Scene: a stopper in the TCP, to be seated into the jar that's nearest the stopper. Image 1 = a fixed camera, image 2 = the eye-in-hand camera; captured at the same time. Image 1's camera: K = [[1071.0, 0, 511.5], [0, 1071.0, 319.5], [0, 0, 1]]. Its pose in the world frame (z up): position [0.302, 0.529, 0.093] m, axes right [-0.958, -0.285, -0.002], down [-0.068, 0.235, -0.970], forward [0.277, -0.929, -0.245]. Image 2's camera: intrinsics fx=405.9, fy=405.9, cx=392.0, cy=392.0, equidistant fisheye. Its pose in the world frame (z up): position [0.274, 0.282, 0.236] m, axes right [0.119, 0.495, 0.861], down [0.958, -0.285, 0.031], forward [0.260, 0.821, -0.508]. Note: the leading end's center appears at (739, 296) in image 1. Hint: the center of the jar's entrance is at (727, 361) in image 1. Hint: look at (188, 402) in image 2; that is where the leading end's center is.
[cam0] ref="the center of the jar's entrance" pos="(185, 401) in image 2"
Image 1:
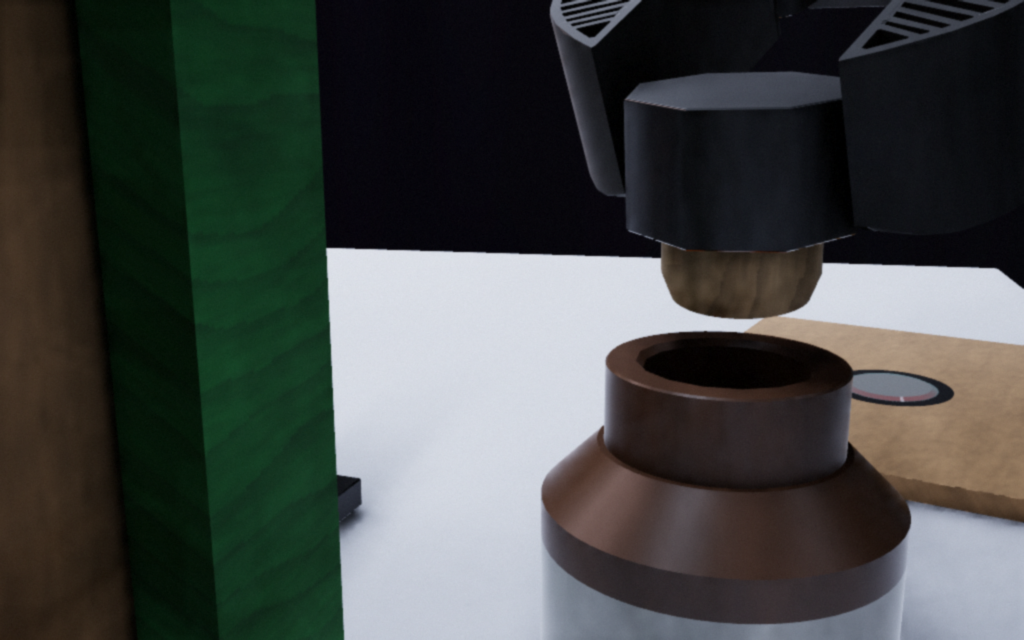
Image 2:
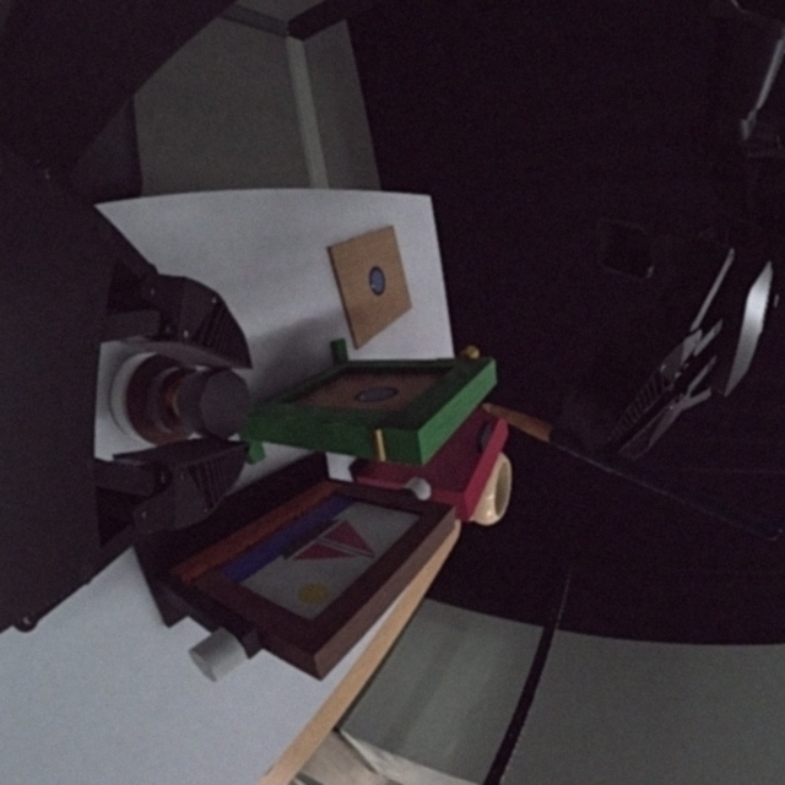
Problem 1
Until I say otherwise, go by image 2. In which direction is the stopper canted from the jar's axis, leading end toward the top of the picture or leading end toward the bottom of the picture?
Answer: down

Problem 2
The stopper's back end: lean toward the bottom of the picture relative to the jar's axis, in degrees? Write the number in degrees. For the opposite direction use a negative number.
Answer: -2

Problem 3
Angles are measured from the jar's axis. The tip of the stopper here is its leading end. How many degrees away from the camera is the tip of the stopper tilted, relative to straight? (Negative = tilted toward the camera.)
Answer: -7°

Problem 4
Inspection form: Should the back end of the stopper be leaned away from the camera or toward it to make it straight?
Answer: The back end should be leaned 7° toward the camera.

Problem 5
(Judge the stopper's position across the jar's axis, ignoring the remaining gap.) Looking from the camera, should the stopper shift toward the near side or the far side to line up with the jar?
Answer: Far side

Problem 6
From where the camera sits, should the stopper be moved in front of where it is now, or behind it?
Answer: behind
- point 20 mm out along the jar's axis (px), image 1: (733, 220)
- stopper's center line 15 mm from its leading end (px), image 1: (742, 192)
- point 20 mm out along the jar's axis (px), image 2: (206, 403)
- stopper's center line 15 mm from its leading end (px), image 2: (207, 403)
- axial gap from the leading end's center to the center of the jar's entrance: 8.7 mm
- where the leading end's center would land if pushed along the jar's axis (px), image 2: (179, 401)
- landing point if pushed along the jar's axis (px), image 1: (736, 355)

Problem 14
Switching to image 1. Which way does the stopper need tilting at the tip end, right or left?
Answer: Left
